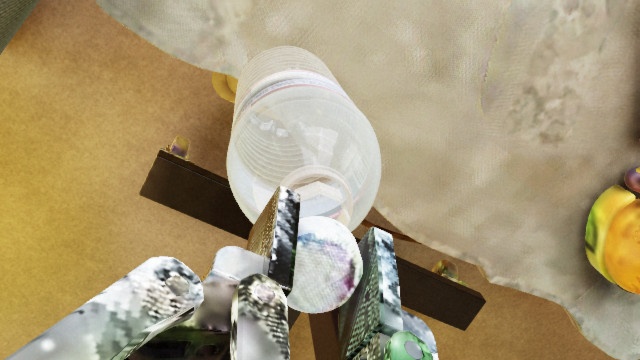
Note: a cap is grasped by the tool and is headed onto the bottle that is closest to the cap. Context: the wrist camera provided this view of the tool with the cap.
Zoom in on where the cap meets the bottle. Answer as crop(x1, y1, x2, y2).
crop(190, 130, 390, 330)
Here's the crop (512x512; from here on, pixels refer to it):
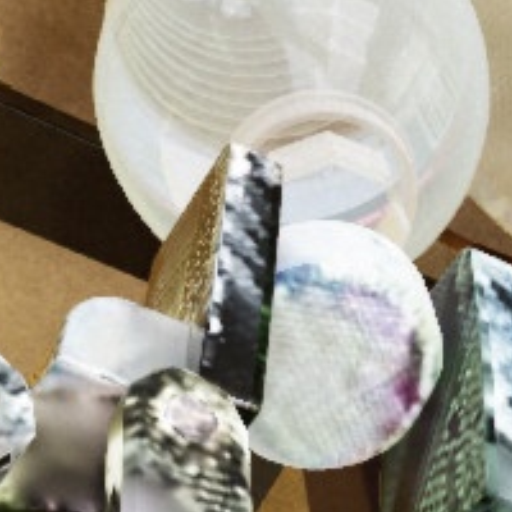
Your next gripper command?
Shift the cap 4.3 mm right. Then push it straight on.
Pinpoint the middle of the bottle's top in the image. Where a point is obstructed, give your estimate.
x=329, y=229
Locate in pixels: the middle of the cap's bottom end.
x=316, y=325
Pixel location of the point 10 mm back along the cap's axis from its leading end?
x=326, y=368
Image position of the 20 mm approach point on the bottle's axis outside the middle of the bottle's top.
x=349, y=303
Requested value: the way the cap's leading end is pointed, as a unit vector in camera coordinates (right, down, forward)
[-0.11, -0.34, 0.93]
